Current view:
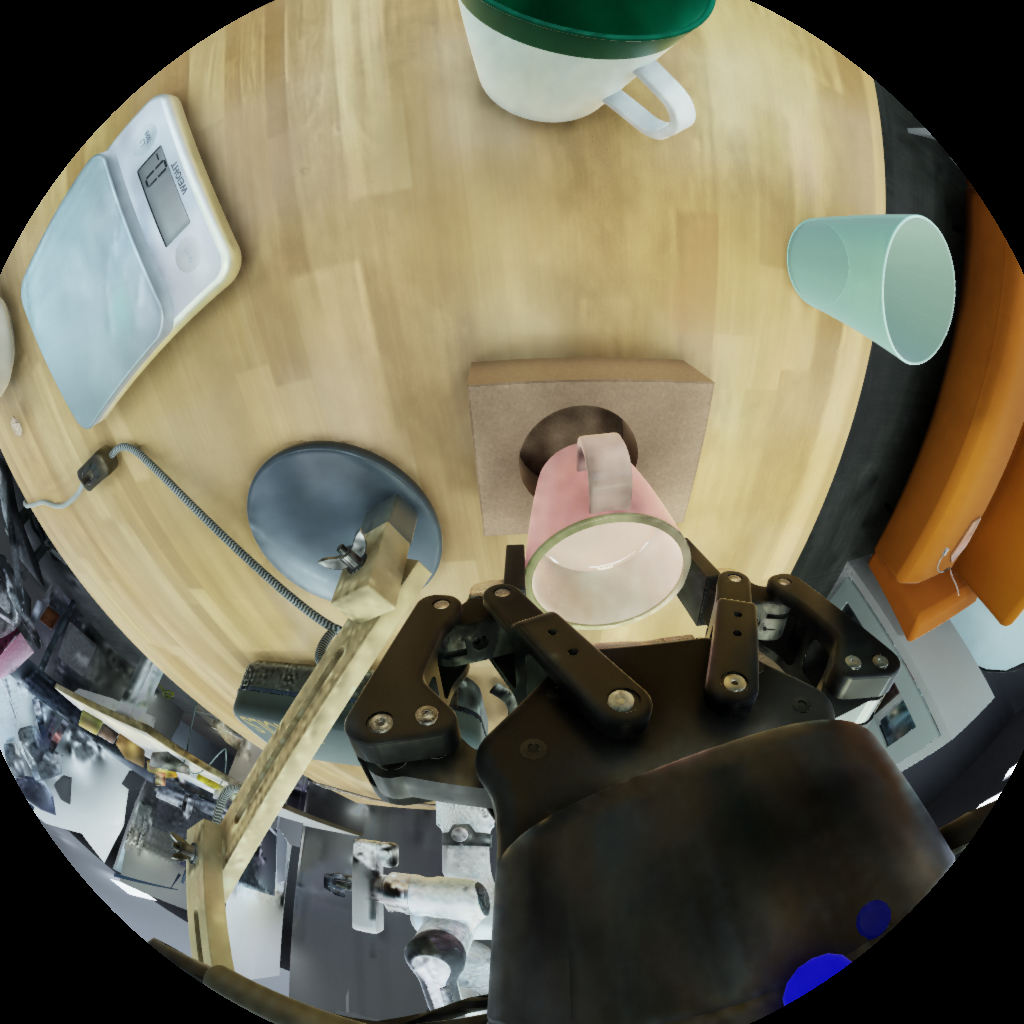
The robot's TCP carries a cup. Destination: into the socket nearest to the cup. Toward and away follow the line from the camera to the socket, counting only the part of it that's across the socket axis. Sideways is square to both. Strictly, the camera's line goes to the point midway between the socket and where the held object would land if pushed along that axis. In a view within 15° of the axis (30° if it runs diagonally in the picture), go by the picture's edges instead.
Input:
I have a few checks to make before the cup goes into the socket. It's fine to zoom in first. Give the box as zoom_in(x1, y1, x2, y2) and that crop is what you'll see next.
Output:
zoom_in(490, 370, 800, 680)
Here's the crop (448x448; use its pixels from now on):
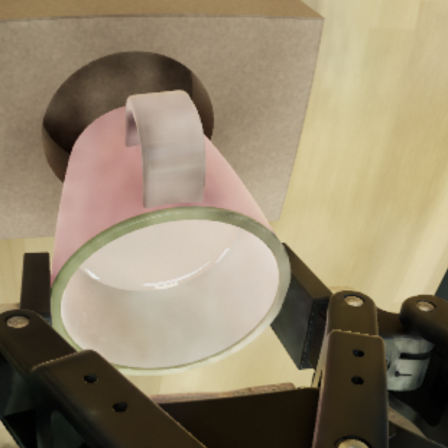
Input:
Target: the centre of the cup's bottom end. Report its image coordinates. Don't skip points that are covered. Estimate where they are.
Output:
(138, 163)
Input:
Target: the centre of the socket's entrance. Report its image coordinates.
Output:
(129, 133)
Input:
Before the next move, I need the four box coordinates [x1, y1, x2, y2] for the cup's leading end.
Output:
[68, 101, 206, 217]
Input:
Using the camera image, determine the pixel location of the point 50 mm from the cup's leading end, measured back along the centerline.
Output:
(163, 263)
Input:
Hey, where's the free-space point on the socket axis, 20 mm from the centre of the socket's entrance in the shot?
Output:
(141, 165)
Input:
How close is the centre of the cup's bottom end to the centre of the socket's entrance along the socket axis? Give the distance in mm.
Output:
1.7 mm
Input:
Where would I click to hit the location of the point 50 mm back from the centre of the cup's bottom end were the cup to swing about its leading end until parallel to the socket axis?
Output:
(171, 260)
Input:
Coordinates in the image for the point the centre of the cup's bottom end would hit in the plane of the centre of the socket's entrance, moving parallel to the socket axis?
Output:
(137, 160)
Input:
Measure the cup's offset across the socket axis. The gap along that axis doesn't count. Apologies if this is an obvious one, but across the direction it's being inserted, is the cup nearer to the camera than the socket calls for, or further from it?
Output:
further
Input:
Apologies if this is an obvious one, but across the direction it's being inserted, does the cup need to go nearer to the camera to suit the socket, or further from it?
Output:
nearer
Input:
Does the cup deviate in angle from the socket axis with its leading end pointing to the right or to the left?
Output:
right
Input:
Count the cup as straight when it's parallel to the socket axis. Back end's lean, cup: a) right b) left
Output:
b
